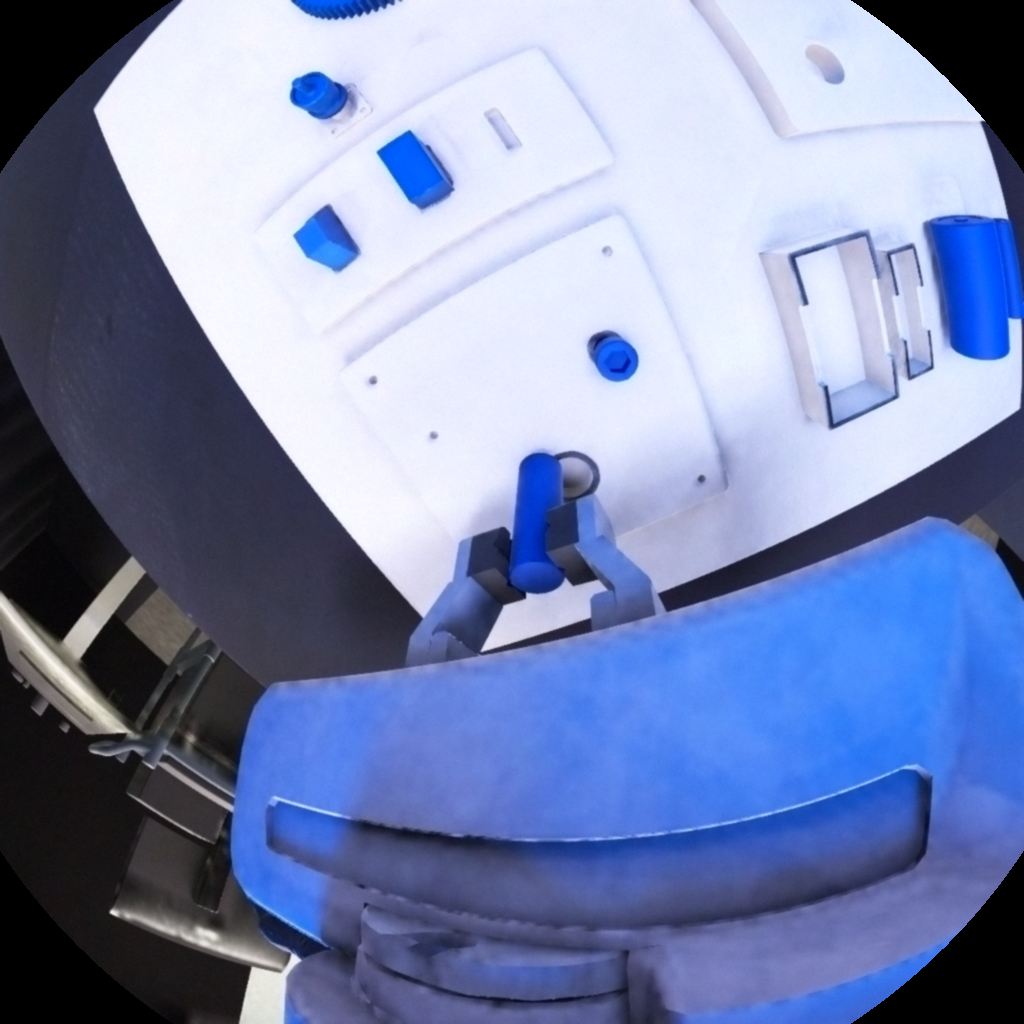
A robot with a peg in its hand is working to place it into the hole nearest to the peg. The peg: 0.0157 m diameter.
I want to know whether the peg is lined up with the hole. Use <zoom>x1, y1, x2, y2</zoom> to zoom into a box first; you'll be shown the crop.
<zoom>410, 380, 650, 620</zoom>
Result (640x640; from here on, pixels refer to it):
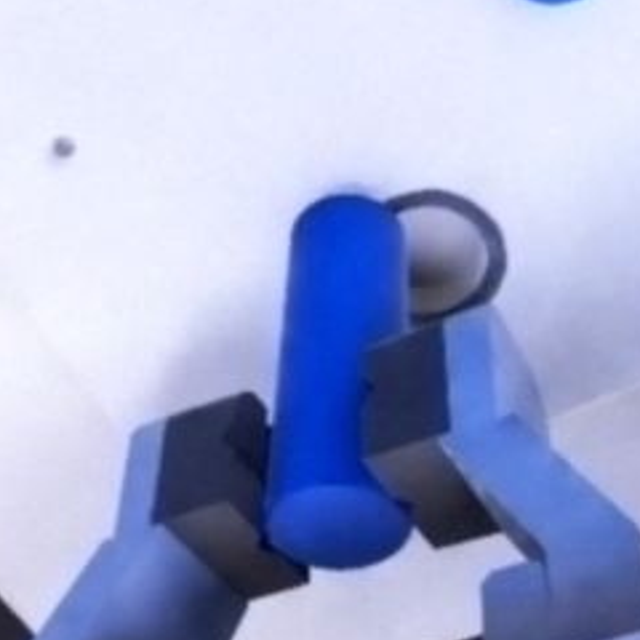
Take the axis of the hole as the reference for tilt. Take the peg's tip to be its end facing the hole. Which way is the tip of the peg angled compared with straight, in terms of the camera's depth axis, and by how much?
Toward the camera, 11°
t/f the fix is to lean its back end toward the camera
true
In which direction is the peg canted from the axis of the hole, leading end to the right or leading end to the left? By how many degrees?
right, 2 degrees
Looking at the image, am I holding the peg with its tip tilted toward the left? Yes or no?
No
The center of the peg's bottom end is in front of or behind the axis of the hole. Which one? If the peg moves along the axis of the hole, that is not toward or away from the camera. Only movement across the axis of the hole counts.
in front
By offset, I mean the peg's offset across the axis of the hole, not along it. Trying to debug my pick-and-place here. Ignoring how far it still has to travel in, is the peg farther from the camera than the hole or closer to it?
Closer
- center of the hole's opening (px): (426, 262)
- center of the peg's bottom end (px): (348, 239)
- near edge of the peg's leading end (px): (343, 192)
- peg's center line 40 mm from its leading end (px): (340, 463)
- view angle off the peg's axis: 38 degrees
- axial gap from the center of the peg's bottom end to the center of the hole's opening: 1.9 mm
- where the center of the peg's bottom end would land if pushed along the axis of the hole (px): (348, 233)
